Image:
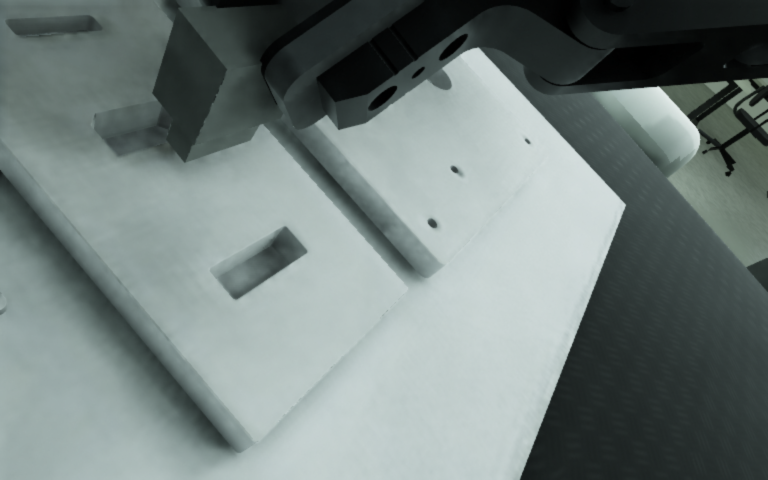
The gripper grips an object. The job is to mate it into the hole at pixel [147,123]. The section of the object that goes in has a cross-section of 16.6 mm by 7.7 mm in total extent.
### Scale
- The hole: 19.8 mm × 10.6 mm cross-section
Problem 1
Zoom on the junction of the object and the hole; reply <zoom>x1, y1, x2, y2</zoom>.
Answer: <zoom>0, 0, 370, 370</zoom>
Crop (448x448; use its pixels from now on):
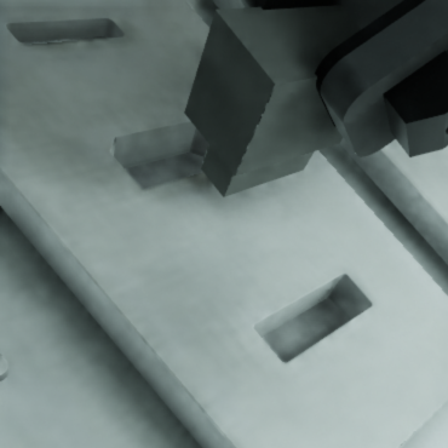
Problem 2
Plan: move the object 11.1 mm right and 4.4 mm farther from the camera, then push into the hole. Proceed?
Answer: No. That move goes the wrong way. Swing the object's top 2 deg left and 3 deg farther from the camera, pivoting on its lower end. Shift the object 11.1 mm left and 4.4 mm farther from the camera. Then slide it straight in.
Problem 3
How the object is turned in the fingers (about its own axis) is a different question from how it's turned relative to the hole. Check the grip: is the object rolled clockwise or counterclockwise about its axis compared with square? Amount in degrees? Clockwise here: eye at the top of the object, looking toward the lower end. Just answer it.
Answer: 0 deg
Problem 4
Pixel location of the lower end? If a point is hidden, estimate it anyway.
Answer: (252, 164)
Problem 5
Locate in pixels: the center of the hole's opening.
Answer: (179, 150)
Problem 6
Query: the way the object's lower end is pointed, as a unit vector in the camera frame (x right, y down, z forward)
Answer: [-0.56, 0.47, 0.68]
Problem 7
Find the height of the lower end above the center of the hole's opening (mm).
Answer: 7.0 mm
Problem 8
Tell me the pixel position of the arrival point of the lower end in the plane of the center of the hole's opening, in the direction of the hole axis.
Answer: (241, 191)
